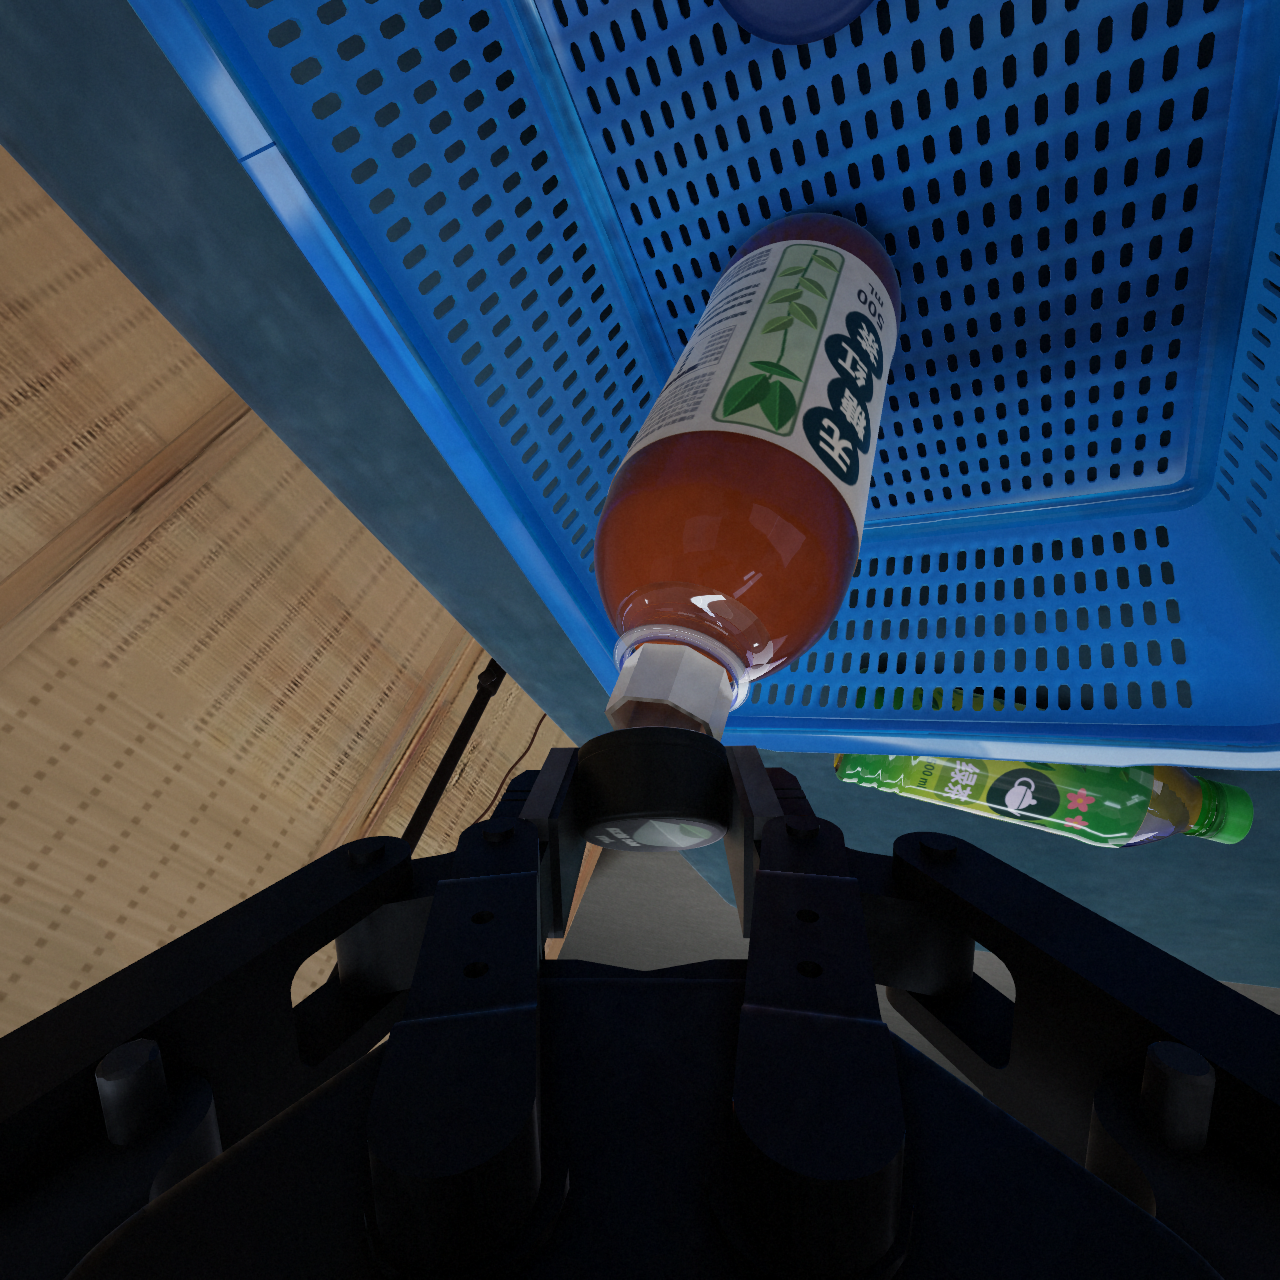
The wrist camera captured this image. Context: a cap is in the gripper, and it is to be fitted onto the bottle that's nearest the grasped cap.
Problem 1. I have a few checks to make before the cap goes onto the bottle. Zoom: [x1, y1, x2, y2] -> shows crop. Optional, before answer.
[530, 640, 770, 880]
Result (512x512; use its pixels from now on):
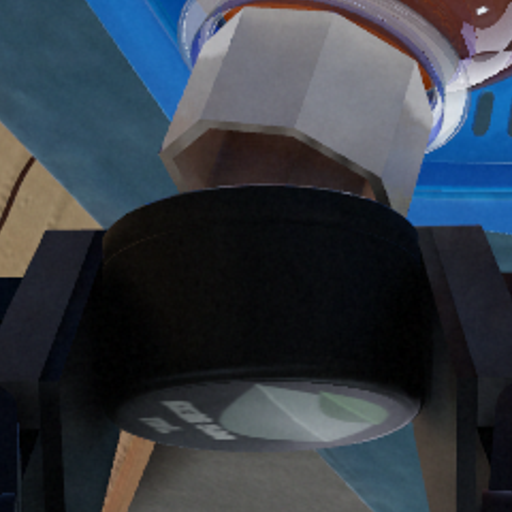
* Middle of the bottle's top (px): [279, 194]
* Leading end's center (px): [260, 242]
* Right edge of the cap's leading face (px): [415, 246]
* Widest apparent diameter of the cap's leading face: 315 px
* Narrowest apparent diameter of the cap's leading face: 110 px
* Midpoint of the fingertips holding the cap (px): [264, 344]
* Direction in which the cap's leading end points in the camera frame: [-0.01, -0.87, 0.49]
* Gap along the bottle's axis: 5.7 mm
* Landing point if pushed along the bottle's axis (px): [277, 193]
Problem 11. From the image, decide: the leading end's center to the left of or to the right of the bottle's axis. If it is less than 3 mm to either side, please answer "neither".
neither
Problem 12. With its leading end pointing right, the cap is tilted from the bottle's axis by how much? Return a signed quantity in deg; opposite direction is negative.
-19
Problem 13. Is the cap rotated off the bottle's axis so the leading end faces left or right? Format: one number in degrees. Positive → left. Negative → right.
19
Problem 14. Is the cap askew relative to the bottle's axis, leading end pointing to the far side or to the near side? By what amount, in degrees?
Near side, 6 degrees
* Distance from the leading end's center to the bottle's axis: 0.2 mm
